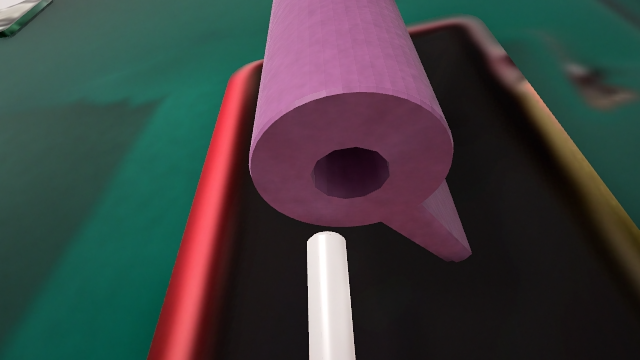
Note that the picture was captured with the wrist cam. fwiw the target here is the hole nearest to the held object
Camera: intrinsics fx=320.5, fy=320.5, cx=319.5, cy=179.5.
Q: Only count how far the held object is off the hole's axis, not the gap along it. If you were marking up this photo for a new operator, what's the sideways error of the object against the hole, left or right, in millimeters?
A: Left, 3.4 mm
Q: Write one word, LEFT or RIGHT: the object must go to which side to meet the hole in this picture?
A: RIGHT
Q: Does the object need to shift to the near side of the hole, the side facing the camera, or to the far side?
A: near
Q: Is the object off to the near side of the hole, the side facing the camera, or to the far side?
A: far
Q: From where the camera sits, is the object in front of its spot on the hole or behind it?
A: behind
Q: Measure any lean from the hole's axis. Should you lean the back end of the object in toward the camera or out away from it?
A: toward
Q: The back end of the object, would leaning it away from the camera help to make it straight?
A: No
